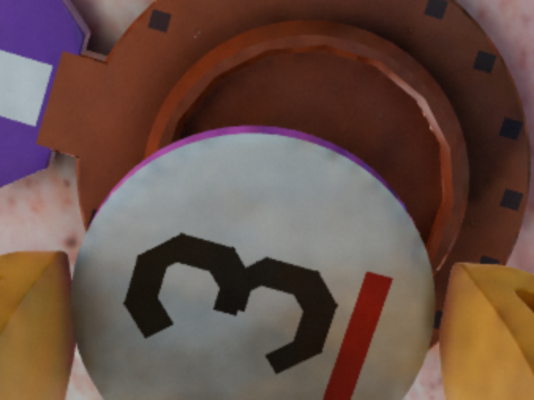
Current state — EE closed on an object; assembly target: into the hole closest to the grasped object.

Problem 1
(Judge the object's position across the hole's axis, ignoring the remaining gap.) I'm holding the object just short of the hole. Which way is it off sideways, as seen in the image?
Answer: Left.
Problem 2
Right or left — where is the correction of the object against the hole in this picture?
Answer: Right
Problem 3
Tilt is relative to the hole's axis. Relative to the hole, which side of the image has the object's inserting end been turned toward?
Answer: Right
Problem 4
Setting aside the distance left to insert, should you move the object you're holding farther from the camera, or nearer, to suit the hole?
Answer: Nearer
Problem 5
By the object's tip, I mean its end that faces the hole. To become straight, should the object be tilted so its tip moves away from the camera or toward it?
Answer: It should be tilted so its tip moves away from the camera.
